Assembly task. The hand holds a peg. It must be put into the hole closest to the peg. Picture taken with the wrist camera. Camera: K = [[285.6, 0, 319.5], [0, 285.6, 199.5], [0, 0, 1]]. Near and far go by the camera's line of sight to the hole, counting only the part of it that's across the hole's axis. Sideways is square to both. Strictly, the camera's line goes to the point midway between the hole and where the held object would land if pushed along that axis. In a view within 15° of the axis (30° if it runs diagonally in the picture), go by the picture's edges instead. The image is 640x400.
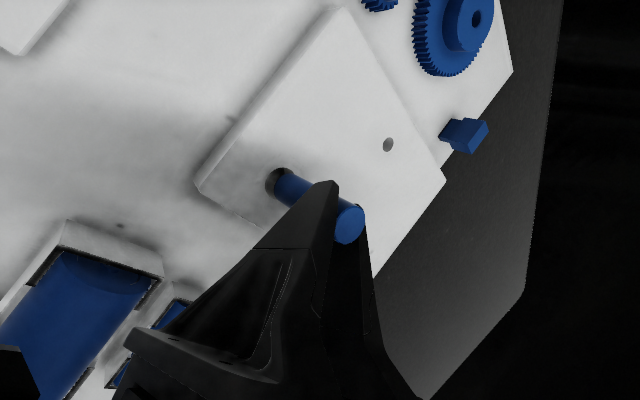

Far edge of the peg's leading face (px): (297, 195)
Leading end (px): (287, 187)
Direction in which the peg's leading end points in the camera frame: [-0.57, -0.32, 0.75]
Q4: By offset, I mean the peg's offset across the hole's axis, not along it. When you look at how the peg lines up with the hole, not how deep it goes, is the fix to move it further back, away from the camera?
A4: No
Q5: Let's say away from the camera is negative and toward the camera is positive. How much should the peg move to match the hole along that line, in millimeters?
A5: +3.3 mm
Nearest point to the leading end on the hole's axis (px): (282, 185)
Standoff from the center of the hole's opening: 1.8 mm
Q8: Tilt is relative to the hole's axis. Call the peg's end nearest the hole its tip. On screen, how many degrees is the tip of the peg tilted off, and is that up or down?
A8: 4.0°, down
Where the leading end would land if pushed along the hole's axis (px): (285, 186)
